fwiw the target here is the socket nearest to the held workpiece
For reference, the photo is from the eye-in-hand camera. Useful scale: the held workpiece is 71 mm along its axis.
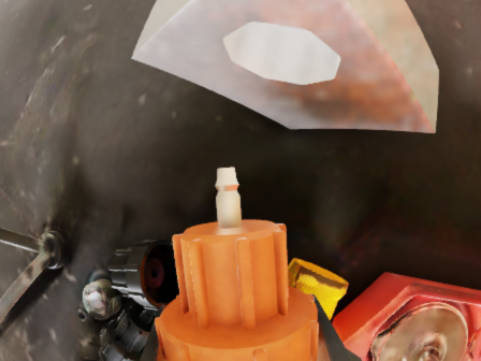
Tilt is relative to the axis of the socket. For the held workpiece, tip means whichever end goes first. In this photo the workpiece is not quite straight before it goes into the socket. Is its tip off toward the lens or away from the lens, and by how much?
Toward the lens, 2.6°
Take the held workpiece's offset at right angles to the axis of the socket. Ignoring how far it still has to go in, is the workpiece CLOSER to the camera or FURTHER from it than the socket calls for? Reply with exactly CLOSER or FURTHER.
FURTHER
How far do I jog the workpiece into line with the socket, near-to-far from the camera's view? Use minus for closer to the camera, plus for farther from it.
-6.2 mm
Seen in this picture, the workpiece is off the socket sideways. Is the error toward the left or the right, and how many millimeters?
Toward the left, 9.4 mm
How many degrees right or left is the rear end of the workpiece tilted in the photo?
16.8° right.
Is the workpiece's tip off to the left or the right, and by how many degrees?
The left, 16.8°
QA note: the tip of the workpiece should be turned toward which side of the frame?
Right
